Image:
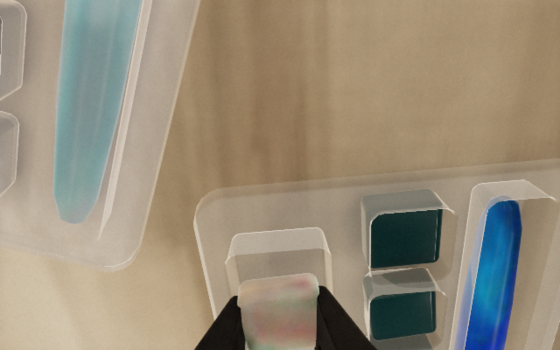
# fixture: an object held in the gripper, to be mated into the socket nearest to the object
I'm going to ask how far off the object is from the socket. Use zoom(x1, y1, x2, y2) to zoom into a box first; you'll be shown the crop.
zoom(160, 160, 350, 350)
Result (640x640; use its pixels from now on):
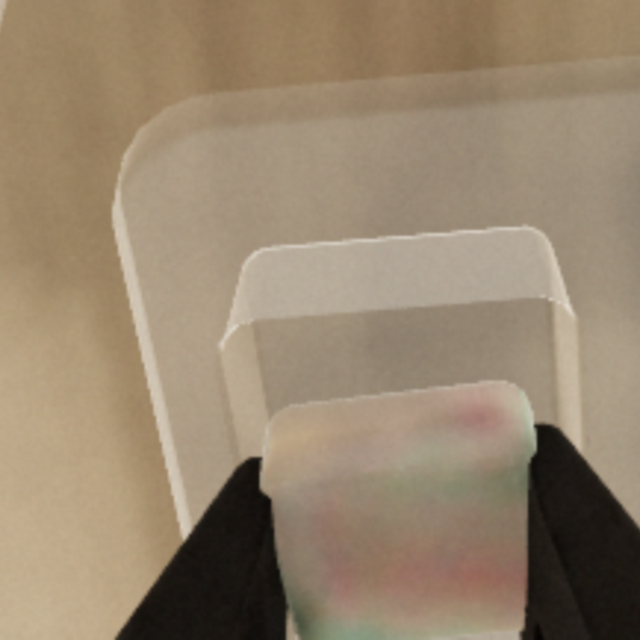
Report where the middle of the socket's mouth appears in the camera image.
(409, 442)
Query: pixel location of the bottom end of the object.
(409, 472)
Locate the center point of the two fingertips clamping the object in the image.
(399, 498)
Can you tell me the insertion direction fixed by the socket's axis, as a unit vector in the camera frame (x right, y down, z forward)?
[-0.02, -0.45, 0.89]
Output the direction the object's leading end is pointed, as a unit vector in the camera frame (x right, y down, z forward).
[-0.01, -0.42, 0.91]
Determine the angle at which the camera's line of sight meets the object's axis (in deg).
42°
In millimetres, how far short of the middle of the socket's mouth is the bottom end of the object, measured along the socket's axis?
3.1 mm
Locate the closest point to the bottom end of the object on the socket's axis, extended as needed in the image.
(410, 469)
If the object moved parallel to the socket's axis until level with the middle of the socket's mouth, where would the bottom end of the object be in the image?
(408, 445)
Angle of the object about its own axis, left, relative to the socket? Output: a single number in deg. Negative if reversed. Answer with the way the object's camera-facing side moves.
+3
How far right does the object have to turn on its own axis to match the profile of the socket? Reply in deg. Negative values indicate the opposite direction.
+3
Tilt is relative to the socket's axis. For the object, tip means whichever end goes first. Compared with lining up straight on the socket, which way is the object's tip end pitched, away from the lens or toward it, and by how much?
Away from the lens, 2°
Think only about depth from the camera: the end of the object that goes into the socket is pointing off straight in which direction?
Away from the camera
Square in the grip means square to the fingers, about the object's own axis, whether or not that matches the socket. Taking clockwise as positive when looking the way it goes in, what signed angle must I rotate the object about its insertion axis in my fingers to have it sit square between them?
7°
